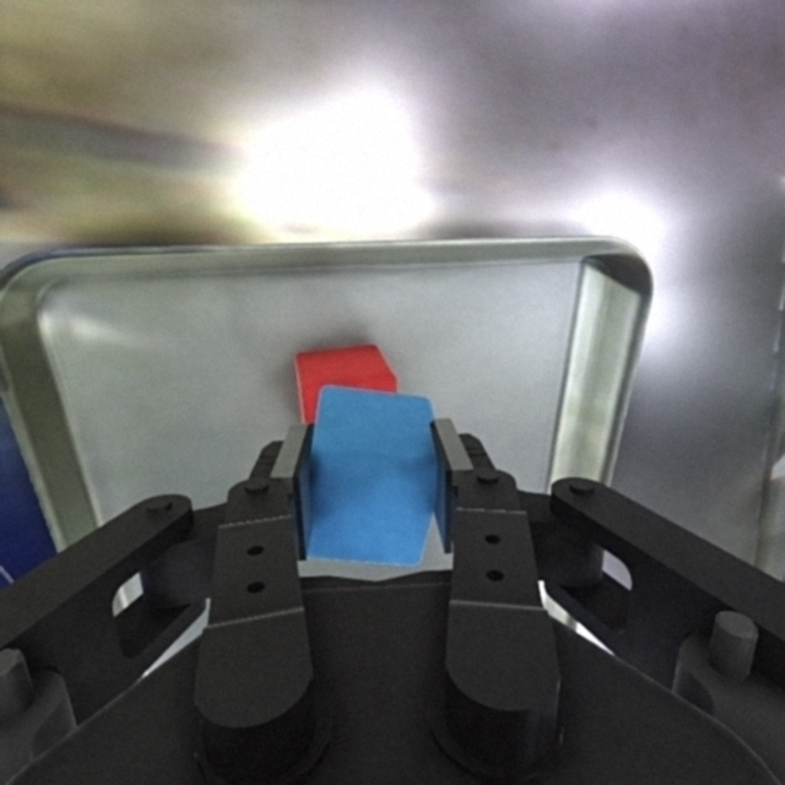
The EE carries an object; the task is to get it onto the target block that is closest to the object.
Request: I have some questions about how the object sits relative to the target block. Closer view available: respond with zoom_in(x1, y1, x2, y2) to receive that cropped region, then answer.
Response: zoom_in(180, 230, 560, 610)
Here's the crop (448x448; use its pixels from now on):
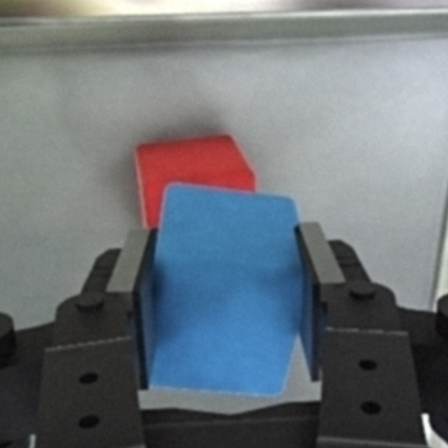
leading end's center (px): [221, 247]
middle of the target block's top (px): [204, 234]
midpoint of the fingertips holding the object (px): [226, 271]
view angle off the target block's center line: 32°
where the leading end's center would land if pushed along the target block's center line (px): [202, 197]
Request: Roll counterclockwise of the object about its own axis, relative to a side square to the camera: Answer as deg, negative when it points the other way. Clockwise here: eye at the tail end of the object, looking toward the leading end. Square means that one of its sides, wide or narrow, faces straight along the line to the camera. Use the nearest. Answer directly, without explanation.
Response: -10
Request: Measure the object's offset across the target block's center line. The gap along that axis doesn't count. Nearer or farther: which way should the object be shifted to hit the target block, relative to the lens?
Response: Farther
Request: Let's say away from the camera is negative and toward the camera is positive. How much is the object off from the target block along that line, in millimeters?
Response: +13.1 mm
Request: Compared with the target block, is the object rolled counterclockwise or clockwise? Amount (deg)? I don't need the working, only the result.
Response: 11° clockwise
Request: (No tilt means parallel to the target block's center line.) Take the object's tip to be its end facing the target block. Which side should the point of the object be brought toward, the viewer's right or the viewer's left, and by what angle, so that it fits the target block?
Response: The viewer's left, 11°
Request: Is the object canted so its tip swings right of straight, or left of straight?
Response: Right
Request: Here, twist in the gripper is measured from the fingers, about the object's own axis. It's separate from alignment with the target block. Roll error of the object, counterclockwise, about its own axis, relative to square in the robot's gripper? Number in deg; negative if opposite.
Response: -10
